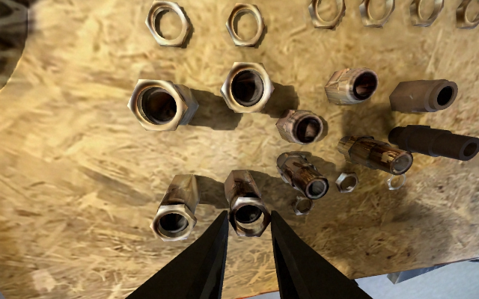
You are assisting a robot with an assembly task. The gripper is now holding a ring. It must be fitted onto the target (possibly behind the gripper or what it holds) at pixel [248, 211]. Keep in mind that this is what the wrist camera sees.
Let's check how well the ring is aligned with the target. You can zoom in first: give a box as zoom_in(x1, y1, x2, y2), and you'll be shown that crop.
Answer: zoom_in(200, 160, 300, 260)
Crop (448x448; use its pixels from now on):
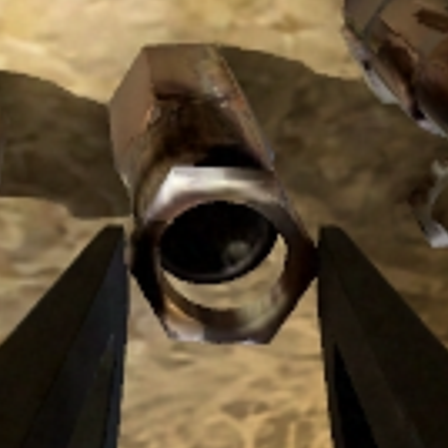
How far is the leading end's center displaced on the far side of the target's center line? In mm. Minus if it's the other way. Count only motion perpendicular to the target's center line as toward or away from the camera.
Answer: -1.6
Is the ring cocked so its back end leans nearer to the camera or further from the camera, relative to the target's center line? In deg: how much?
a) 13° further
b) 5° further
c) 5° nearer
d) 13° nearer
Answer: d
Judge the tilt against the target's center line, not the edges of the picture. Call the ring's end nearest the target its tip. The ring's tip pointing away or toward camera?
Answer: away
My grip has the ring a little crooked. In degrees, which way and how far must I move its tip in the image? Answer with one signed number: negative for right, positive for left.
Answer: 8°
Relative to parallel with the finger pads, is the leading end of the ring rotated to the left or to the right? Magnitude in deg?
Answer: Unclear from this view: probably between 6° left and 24° right. I'd look again from closer, or from another side.
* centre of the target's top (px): (215, 230)
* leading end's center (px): (221, 249)
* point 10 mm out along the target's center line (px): (228, 275)
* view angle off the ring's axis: 29°
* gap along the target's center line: 6.3 mm
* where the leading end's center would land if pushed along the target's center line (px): (213, 221)
